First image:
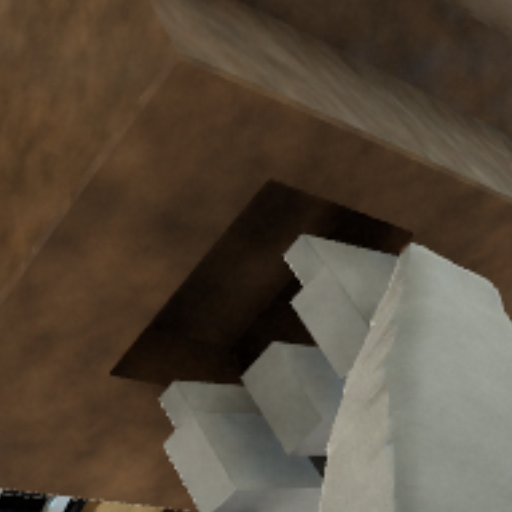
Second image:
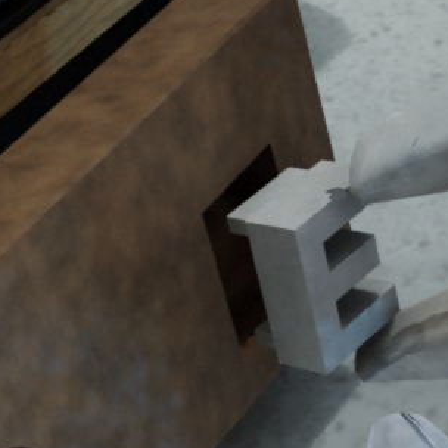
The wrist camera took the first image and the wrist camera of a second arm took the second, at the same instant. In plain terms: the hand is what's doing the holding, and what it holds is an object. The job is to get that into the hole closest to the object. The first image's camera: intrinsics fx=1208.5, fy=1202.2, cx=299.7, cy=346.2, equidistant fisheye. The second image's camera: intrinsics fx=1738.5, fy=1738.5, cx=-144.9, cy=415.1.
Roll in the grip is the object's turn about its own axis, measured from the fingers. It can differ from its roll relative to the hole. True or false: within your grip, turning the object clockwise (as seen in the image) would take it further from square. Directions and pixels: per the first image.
True

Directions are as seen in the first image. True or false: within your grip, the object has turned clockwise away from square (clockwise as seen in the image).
True

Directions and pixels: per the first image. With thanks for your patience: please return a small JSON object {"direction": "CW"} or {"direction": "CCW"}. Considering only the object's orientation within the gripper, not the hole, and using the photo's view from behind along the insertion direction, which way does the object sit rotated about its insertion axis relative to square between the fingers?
{"direction": "CW"}

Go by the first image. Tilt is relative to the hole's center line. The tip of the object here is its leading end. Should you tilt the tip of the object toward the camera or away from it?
away

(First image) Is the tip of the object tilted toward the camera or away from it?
toward

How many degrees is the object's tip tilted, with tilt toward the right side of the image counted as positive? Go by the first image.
-5°

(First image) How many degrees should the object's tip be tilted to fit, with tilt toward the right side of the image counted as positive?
5°
